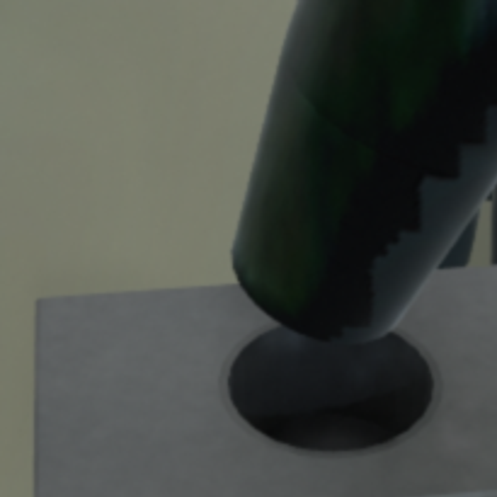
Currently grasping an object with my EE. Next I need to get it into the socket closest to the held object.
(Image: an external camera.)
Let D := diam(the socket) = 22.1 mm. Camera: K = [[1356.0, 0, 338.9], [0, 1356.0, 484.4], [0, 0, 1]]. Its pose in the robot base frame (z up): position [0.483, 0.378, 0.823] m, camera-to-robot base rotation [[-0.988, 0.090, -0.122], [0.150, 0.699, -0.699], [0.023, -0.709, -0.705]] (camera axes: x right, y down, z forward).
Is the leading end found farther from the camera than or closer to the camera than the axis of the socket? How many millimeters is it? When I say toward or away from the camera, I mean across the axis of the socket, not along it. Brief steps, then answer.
Leading end at (319,275), socket at (330,381)
Gap along the axis ≈ 13.0 mm
Pushed straight in, it lands at (318,373)
Its miss has a component of 7.8 px farther from the camera
Scale that way ≈ 5.97 px/mm
Offset = 7.8 / 5.97 = 1.3 mm
So: 1.3 mm farther

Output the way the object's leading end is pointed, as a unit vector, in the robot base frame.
[0.30, -0.14, -0.94]

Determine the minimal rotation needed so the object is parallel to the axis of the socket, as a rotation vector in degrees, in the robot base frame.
[8, 17, 0]

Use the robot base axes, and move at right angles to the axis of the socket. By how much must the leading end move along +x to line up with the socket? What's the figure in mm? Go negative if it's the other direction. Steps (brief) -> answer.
Move right ≈ 1.4 mm, along [-0.99, 0.15, 0.00]
Move farther from the camera ≈ -1.3 mm, along [-0.15, -0.99, 0.00]
x: 1.4 × -0.99 + -1.3 × -0.15 = -1.2 mm
So: -1.2

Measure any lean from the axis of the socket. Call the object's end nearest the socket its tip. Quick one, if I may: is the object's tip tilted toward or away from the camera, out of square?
Away

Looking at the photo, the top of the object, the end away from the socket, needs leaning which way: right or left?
left

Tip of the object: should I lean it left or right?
Right.

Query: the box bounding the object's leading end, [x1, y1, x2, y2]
[229, 211, 406, 345]

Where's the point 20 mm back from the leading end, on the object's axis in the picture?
(391,120)

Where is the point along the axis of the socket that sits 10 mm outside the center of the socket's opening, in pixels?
(332,307)

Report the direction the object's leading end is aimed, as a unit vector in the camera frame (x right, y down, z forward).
[-0.34, 0.60, 0.73]

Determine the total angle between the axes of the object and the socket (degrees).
19
